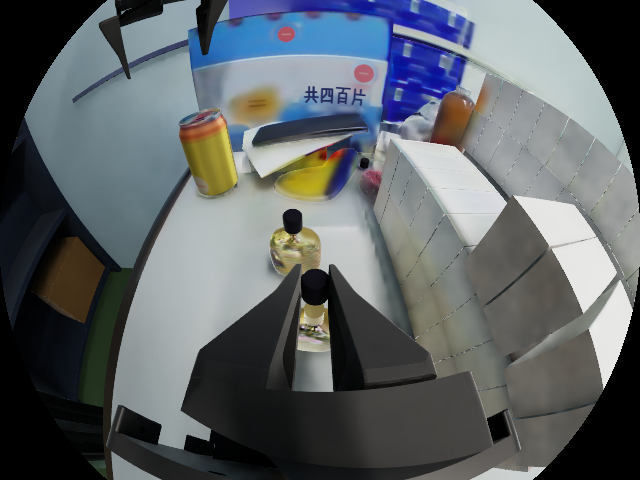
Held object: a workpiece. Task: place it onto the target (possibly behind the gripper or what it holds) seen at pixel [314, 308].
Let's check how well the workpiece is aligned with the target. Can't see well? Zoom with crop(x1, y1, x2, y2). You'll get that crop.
crop(260, 250, 360, 350)
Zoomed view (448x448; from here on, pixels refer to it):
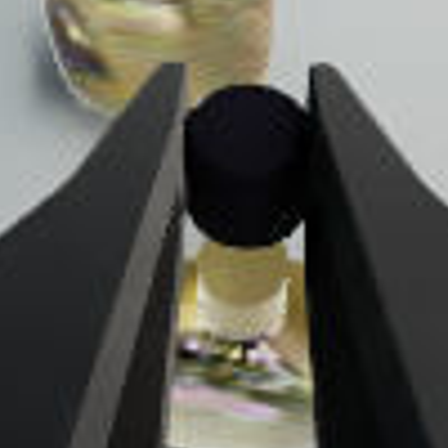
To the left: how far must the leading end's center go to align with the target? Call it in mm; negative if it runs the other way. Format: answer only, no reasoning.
0.3
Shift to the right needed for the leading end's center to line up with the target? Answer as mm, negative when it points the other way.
-0.3
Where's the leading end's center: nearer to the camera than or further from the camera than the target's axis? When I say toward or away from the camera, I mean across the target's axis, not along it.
further
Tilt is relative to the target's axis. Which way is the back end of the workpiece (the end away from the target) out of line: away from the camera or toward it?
Away from the camera
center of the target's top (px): (243, 263)
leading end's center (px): (246, 200)
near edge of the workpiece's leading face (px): (245, 252)
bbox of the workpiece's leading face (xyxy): [184, 152, 309, 252]
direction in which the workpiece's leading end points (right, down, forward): [-0.03, 0.77, 0.64]
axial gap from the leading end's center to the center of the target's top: 5.3 mm
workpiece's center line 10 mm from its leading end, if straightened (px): (247, 162)
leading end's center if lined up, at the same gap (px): (243, 247)
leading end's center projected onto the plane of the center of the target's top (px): (246, 218)
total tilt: 11 deg
